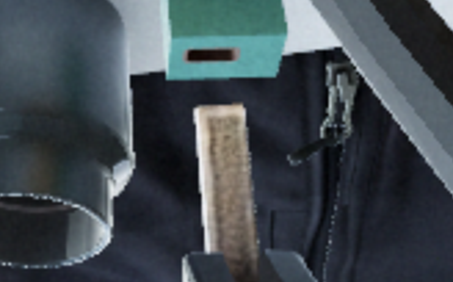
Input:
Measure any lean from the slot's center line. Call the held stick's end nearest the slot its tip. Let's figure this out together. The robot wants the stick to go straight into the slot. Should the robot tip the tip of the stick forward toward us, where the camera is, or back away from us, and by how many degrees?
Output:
Back away from us, 9 degrees.
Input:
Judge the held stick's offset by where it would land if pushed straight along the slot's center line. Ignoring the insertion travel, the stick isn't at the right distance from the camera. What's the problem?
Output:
It's too close to the camera.
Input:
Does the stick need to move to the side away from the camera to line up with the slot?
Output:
Yes
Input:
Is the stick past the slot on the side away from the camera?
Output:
No
